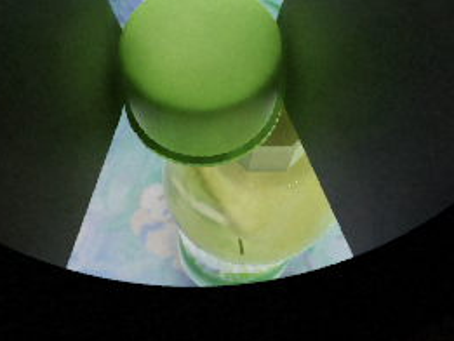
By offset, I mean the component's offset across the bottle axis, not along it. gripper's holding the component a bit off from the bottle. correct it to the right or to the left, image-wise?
to the right

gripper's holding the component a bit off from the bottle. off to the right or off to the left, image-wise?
to the left

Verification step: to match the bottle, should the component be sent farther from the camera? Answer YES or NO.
YES
